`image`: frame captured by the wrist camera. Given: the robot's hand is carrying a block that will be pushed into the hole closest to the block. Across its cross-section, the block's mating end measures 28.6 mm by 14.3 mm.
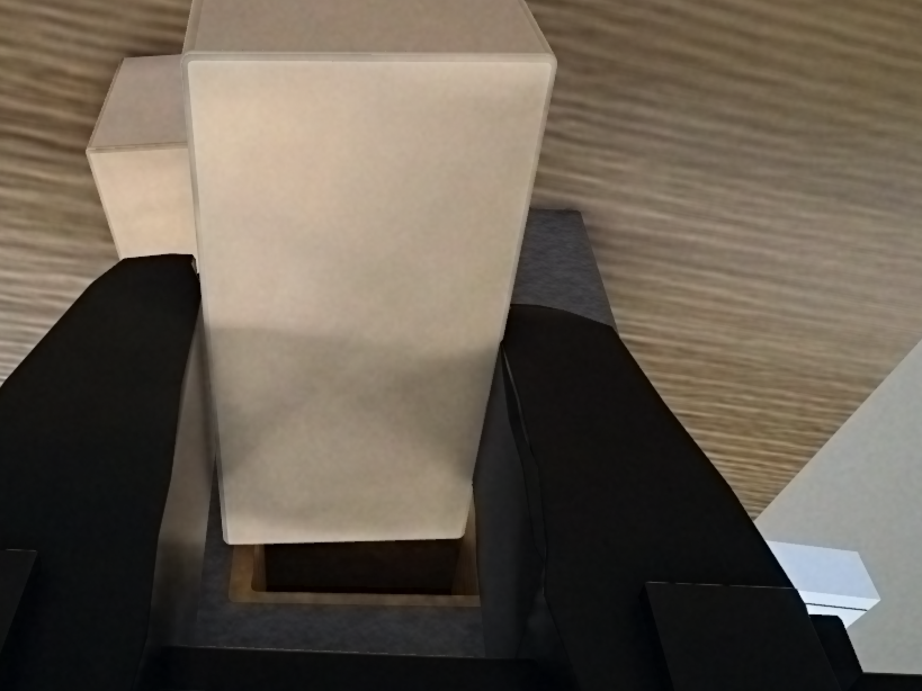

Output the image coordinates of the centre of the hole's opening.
[367, 537]

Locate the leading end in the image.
[341, 496]

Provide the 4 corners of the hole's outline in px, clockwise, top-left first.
[260, 484], [472, 488], [484, 595], [249, 591]

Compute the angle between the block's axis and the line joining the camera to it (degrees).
38 deg

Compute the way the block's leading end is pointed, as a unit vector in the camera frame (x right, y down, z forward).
[-0.06, 0.78, 0.62]

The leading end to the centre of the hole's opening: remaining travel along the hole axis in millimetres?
16.3 mm

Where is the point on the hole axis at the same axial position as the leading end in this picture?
[373, 466]

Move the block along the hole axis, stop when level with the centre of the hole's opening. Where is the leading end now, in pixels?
[338, 566]

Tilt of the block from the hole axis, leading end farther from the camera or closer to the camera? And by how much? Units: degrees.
closer, 3 deg

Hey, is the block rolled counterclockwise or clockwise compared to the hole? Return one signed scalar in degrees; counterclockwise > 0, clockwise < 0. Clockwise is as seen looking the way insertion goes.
5

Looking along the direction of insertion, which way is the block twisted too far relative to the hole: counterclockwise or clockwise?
counterclockwise

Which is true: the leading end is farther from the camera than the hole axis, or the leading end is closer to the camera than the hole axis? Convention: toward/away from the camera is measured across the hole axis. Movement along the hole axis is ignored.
closer

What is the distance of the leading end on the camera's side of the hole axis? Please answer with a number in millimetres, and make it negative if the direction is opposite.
4.8

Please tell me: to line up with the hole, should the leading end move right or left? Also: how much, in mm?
right, 3.7 mm

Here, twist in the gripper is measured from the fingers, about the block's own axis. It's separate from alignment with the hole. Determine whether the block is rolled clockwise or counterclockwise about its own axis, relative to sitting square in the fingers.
counterclockwise

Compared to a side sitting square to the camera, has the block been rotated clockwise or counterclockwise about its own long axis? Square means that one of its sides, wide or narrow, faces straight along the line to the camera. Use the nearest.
counterclockwise
